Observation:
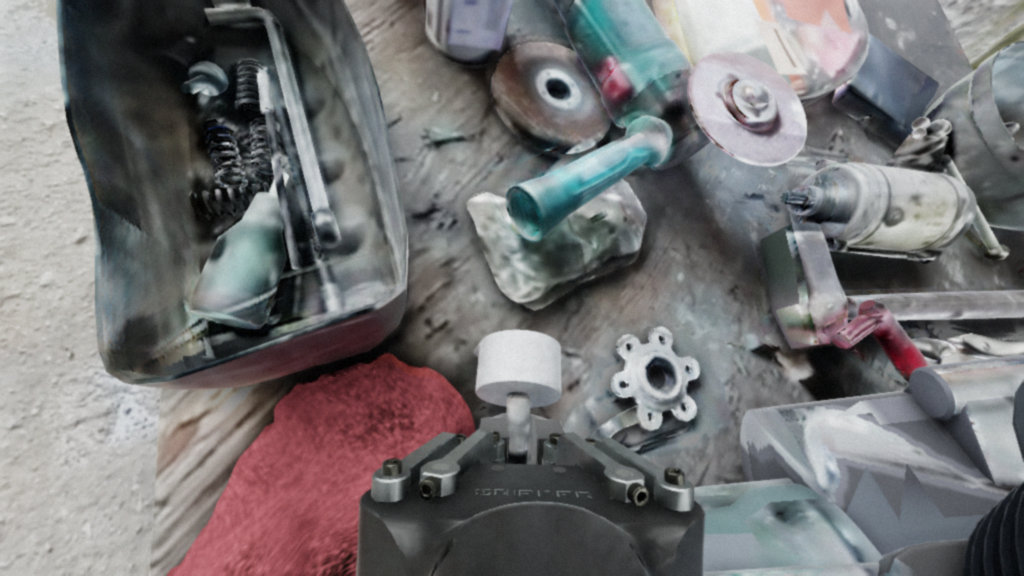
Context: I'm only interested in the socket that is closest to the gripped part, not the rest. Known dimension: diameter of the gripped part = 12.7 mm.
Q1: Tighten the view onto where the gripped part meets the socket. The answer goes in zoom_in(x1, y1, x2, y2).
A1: zoom_in(470, 380, 580, 490)
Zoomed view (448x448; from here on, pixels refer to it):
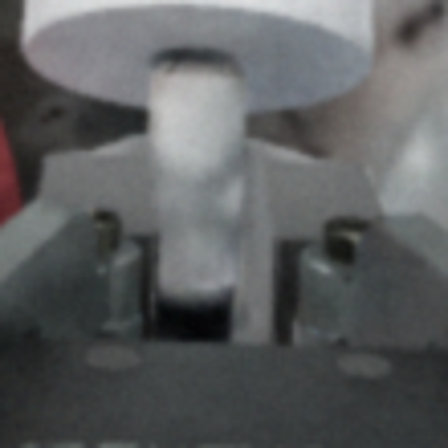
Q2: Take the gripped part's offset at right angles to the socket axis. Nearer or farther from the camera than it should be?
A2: nearer
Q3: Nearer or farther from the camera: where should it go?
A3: farther
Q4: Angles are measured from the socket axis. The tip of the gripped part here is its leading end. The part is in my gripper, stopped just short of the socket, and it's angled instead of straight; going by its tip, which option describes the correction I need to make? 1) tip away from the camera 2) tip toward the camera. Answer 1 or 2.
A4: 1
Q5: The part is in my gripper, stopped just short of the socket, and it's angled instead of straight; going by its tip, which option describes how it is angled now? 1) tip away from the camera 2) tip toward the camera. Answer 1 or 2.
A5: 2
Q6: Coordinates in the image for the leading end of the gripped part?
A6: (199, 63)
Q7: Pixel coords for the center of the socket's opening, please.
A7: (196, 63)
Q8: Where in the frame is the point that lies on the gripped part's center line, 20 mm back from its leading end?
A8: (194, 221)
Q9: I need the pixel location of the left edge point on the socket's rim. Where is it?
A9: (146, 60)
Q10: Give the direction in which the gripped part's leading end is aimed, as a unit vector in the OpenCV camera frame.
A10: [0.04, -0.97, 0.26]
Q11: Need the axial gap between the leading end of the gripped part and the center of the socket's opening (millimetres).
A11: 1.5 mm
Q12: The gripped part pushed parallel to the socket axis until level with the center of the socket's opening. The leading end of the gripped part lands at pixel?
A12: (199, 52)
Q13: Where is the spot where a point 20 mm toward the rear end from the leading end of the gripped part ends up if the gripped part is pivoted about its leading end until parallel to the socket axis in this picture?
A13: (193, 218)
